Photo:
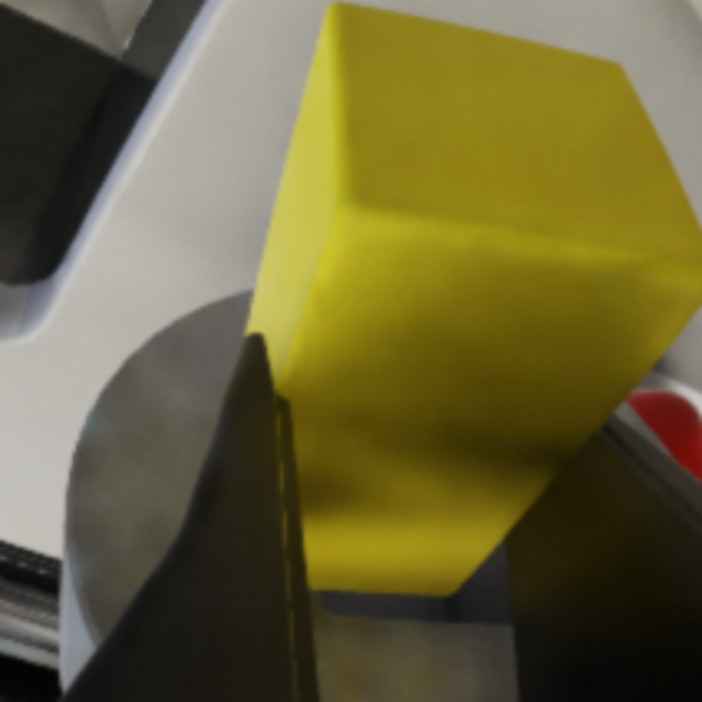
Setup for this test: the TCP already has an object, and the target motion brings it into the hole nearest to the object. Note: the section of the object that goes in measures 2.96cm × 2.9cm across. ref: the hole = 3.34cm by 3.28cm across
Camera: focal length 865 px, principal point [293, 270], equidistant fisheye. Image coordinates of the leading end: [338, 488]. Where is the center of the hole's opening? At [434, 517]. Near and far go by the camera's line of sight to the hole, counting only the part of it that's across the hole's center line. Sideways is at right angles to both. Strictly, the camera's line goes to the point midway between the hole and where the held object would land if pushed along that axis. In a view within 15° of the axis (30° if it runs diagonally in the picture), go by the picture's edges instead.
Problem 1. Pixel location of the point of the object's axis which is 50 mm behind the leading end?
[471, 209]
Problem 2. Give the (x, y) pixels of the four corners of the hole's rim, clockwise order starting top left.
[313, 412], [521, 439], [564, 626], [321, 613]
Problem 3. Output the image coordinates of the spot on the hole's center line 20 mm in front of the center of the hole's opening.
[491, 425]
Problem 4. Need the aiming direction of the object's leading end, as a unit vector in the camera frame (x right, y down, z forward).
[-0.19, 0.66, 0.72]
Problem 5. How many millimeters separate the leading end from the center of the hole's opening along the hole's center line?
4.6 mm
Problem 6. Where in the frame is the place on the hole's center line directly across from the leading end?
[446, 498]
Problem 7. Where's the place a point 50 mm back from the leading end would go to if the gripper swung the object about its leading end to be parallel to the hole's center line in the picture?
[483, 165]
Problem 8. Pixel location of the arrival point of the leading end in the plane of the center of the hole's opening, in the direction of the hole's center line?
[329, 508]
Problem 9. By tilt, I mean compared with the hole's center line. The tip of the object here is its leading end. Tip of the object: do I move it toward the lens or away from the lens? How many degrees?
Toward the lens, 8.3°
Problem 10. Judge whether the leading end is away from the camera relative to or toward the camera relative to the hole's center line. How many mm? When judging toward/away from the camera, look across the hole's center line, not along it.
toward, 7.4 mm
